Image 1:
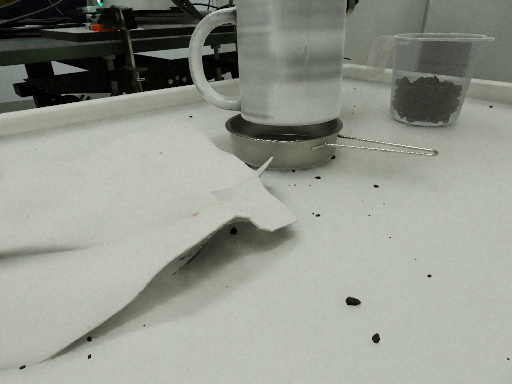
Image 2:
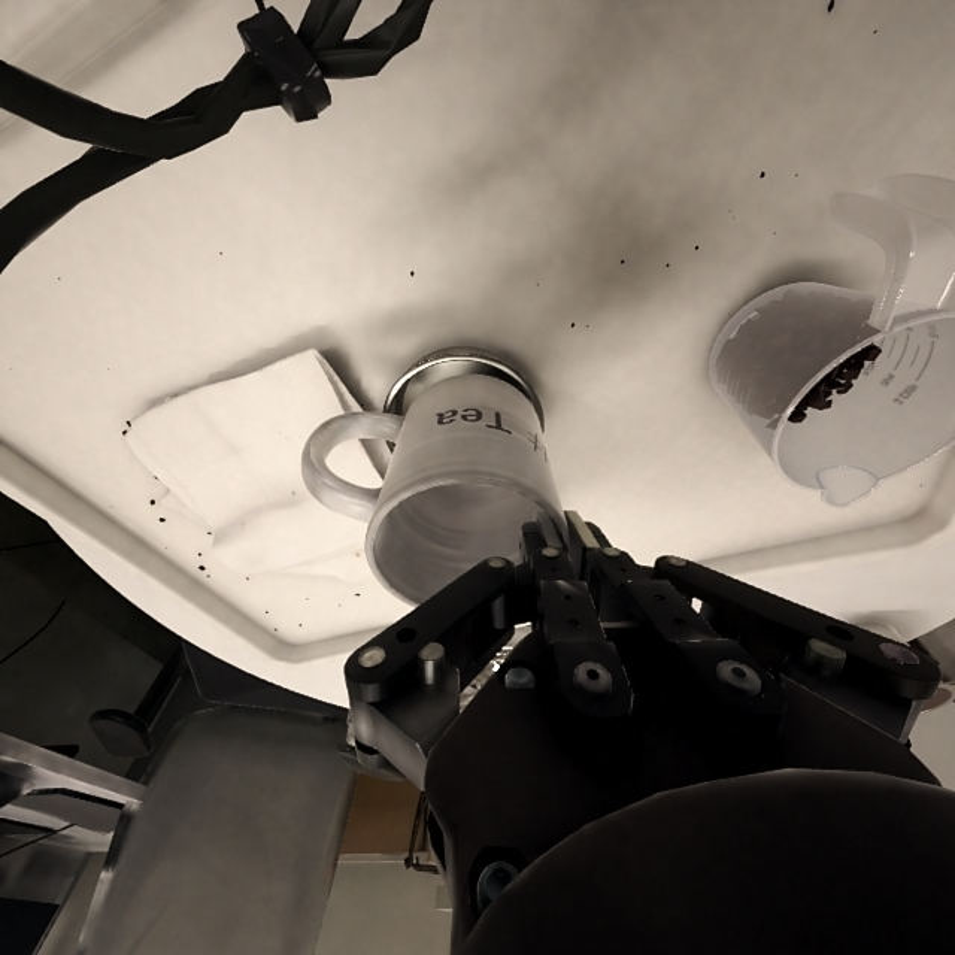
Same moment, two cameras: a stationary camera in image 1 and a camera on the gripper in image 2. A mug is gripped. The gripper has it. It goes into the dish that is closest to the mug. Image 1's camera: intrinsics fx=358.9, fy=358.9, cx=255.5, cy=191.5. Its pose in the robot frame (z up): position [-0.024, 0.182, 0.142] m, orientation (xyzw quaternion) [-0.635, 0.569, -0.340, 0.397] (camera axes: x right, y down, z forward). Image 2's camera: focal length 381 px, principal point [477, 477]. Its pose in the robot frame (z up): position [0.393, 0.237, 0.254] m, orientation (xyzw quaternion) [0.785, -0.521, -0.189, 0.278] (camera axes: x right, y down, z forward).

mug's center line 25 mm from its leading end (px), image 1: [290, 83]
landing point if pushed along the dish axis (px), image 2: [472, 433]
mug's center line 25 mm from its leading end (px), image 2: [471, 462]
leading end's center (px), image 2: [471, 438]
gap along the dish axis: 6 mm
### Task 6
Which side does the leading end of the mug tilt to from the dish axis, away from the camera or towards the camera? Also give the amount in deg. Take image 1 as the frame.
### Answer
3° towards
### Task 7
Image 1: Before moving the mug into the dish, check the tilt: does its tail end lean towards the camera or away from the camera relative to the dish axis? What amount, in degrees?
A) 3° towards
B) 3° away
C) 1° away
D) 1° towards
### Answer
B
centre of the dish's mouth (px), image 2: [463, 432]
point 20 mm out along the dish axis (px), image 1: [283, 97]
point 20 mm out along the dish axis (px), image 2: [462, 451]
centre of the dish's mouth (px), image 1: [283, 121]
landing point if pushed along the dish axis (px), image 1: [289, 121]
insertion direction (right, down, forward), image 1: [0.02, 0.89, 0.45]
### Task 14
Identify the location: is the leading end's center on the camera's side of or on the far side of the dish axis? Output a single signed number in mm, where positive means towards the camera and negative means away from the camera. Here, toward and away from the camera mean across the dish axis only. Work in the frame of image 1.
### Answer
-1
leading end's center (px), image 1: [289, 114]
